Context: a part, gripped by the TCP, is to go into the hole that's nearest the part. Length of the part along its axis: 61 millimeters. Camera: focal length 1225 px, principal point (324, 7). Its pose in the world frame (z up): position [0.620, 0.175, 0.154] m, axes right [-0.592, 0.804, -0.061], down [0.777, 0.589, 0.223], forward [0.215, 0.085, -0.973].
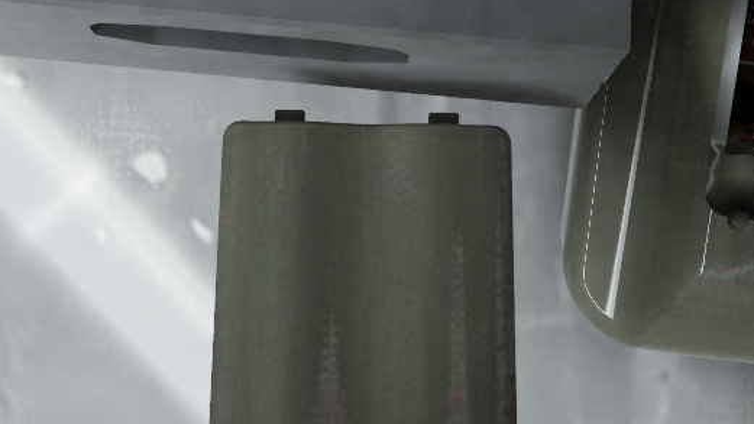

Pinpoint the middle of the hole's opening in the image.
(249, 43)

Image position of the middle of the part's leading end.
(366, 109)

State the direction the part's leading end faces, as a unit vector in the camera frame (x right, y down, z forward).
[0.02, -0.96, 0.28]

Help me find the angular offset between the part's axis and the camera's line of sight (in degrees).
78°

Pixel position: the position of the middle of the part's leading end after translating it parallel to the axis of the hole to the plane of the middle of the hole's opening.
(371, 59)

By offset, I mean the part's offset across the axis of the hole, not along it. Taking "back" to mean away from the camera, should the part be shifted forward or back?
forward

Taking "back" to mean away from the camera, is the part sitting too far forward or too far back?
too far back

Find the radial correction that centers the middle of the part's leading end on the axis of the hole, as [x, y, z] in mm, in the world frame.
[5.0, -9.4, 1.1]

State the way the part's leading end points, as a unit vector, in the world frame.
[-0.70, -0.52, -0.49]

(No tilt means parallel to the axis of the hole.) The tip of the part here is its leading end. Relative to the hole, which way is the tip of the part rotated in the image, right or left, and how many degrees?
Left, 4 degrees

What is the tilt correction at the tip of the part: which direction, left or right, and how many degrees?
Right, 4°

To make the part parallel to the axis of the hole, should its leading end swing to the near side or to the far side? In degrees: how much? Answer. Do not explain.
Far side, 1°
